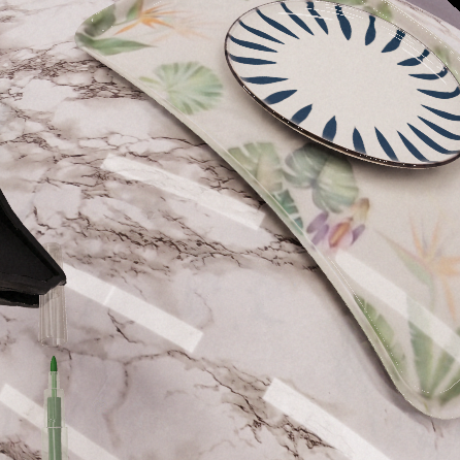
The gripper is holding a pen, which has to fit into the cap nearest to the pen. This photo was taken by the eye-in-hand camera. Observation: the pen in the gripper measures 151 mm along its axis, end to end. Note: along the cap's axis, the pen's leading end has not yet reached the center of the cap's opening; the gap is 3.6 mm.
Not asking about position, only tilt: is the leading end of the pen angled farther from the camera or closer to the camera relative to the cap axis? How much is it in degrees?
6 degrees closer
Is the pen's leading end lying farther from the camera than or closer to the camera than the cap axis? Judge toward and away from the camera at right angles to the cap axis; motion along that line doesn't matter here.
Farther
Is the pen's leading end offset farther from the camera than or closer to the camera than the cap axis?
Farther
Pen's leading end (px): (53,355)
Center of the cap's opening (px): (53,341)
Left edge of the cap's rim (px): (41,342)
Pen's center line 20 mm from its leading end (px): (54,408)
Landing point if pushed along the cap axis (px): (53,346)
